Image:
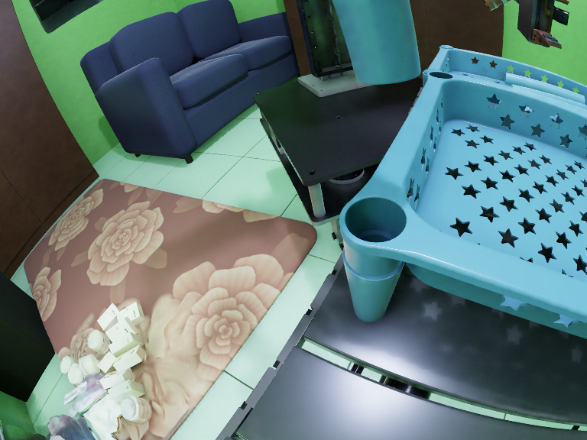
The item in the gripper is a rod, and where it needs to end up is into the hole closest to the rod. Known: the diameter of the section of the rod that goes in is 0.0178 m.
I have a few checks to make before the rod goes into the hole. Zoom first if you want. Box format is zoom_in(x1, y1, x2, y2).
zoom_in(180, 0, 540, 360)
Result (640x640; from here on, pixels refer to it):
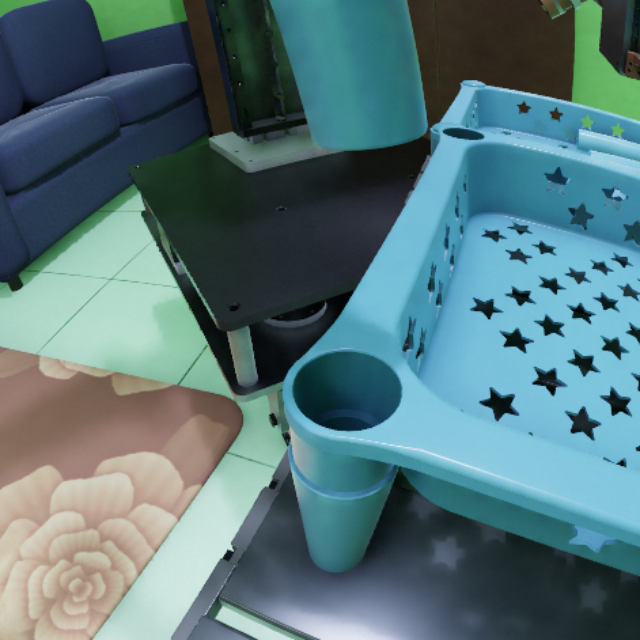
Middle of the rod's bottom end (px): [370, 137]
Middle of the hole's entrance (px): [347, 386]
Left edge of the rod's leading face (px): [313, 144]
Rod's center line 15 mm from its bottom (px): [349, 41]
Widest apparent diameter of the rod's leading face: 115 px
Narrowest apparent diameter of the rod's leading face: 32 px
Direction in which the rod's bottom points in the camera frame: [0.31, 0.69, 0.65]
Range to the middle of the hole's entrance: 8.3 cm
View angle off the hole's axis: 43°
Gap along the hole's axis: 39.1 mm
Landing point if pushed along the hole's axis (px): [371, 335]

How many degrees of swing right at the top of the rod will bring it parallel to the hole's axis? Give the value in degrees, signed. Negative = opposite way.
7

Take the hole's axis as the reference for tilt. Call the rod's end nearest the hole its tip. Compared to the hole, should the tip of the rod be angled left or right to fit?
Left.

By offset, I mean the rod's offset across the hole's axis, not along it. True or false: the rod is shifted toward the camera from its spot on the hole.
False

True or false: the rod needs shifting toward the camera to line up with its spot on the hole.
True
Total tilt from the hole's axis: 7°
